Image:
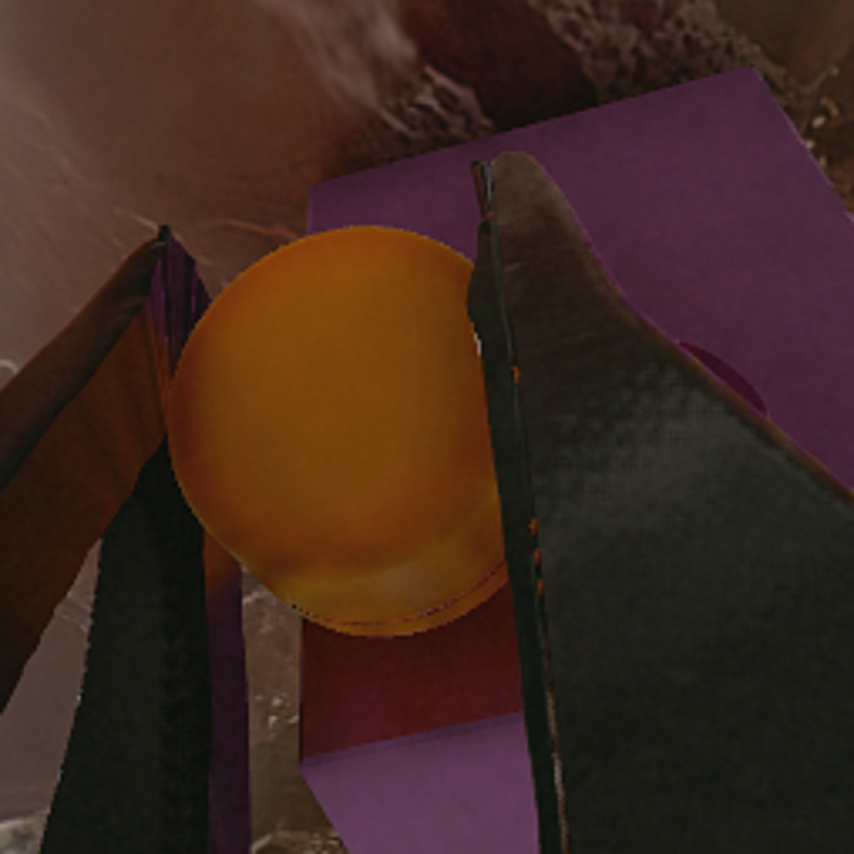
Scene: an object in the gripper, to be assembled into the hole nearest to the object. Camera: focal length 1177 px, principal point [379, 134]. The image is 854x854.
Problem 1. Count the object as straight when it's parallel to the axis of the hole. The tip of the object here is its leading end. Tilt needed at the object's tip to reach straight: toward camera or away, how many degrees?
Toward, 19°
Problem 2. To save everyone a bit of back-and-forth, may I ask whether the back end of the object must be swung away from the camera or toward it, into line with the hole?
Away
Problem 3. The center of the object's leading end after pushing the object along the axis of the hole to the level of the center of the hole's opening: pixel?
[418, 524]
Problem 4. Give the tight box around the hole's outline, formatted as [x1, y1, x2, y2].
[442, 334, 776, 601]
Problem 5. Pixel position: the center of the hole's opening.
[602, 452]
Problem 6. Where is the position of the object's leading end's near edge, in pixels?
[441, 625]
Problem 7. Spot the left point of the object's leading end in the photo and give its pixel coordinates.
[235, 517]
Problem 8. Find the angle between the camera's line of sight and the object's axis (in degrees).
26°
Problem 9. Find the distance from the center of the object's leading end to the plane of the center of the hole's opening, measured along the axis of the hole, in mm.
9.3 mm
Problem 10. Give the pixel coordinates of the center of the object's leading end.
[391, 459]
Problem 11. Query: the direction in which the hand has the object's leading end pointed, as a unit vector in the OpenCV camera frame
[0.26, 0.58, 0.77]
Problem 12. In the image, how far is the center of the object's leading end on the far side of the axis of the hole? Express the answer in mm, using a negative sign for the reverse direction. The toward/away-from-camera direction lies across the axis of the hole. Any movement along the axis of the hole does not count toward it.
-0.9
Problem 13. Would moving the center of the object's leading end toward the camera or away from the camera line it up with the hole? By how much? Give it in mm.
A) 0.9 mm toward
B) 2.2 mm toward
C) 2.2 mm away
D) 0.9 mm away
D
